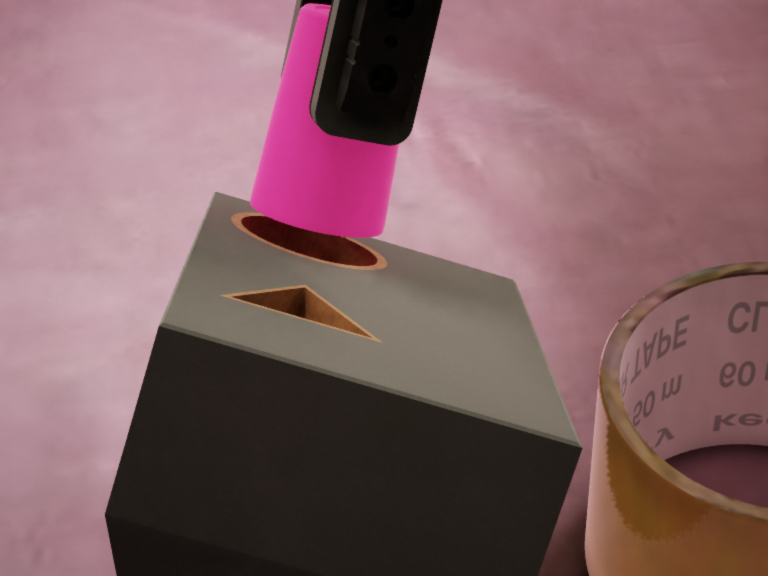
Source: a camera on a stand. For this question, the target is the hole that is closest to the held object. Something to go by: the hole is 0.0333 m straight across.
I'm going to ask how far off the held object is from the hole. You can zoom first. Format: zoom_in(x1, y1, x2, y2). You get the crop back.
zoom_in(160, 120, 400, 360)
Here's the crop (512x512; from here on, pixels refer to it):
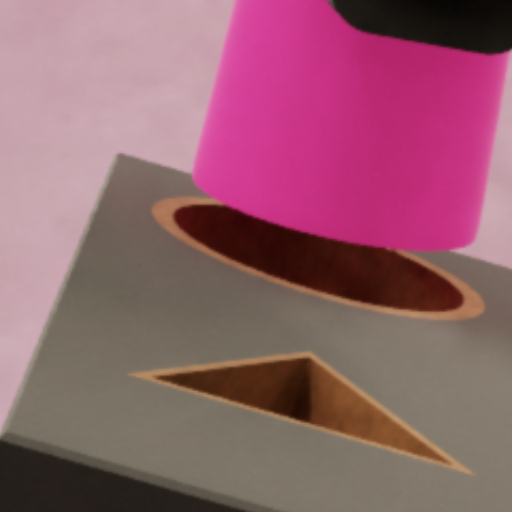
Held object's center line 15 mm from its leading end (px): [364, 71]
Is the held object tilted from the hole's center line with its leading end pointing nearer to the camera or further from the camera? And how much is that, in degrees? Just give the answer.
Further, 1.7 deg
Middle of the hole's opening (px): [319, 257]
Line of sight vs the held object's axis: 77.2 deg
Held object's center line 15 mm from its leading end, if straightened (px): [374, 73]
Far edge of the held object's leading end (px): [343, 174]
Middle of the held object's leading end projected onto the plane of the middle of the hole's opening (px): [318, 256]
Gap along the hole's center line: 6.0 mm
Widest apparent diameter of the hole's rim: 303 px
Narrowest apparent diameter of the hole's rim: 64 px
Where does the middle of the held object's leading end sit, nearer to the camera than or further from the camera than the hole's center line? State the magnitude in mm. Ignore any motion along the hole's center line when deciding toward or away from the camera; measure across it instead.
Further, 0.2 mm
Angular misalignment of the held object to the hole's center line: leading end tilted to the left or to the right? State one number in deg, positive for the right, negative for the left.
4.3
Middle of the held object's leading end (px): [334, 204]
